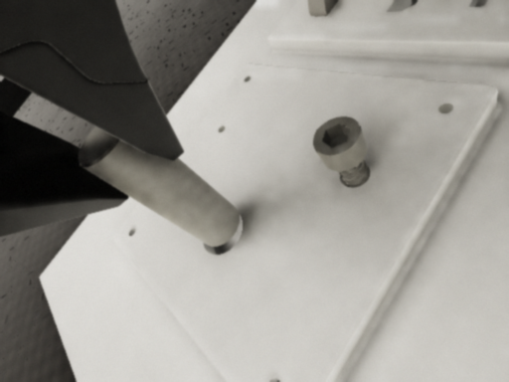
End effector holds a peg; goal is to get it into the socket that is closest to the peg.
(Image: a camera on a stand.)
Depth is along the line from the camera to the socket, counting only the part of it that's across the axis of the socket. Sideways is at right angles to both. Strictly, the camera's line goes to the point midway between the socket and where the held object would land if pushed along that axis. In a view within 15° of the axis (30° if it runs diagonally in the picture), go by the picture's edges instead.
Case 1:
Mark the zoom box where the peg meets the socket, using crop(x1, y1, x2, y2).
crop(70, 110, 310, 350)
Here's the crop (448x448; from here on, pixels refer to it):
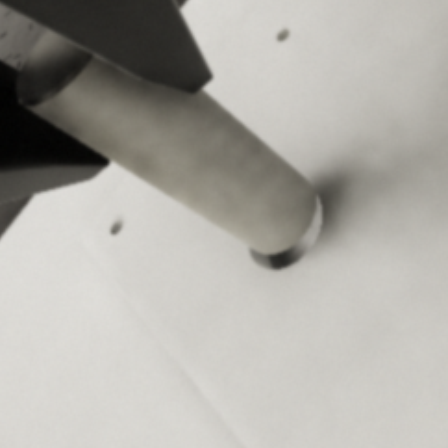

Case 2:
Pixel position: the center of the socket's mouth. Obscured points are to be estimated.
(283, 225)

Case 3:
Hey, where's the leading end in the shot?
(281, 214)

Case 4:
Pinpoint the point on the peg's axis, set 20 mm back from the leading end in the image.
(211, 162)

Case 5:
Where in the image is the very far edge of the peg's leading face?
(257, 198)

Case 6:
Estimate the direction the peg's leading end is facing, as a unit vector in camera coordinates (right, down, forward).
[0.49, 0.50, 0.72]

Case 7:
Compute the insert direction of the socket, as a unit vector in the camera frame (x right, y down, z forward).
[0.49, 0.48, 0.73]

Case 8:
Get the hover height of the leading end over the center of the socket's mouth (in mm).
3.9

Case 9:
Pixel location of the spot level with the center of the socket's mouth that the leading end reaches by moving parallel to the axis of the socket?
(293, 222)

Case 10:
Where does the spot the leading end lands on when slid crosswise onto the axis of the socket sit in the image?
(271, 217)

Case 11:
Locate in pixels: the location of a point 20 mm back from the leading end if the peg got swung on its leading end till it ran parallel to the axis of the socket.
(210, 164)

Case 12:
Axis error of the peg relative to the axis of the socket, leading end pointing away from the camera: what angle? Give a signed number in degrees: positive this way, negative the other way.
-1

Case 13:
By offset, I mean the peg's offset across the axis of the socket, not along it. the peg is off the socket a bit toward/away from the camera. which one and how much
toward, 1.6 mm

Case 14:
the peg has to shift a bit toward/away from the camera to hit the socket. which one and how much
away, 1.6 mm

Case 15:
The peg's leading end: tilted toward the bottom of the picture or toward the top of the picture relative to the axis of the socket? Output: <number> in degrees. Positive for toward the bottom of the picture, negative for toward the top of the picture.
+1

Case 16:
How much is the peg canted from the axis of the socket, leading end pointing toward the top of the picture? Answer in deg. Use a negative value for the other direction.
-1
